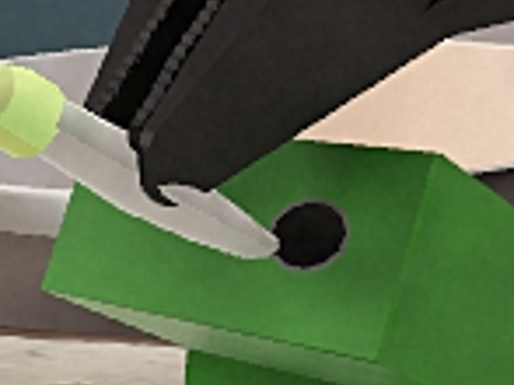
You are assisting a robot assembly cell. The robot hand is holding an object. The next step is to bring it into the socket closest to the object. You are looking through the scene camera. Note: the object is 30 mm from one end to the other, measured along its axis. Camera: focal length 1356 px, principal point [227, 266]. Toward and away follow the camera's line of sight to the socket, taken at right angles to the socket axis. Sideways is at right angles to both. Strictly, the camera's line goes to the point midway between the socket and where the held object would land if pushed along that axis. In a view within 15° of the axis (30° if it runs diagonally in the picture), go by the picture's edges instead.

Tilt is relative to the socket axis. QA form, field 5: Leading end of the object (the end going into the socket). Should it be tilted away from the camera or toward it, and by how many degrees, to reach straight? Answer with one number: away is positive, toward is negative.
5°
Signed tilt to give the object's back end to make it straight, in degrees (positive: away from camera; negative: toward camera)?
-5°
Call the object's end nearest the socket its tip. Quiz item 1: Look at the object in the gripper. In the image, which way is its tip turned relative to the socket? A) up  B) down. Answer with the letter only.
B
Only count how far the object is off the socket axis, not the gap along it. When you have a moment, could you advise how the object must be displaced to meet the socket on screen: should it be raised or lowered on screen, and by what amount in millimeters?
Raised, 2.9 mm
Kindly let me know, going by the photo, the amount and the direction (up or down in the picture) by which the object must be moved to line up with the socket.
Up, 2.9 mm
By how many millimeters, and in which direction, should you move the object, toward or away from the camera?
0.9 mm toward the camera
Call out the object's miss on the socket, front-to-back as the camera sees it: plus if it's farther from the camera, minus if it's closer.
+0.9 mm
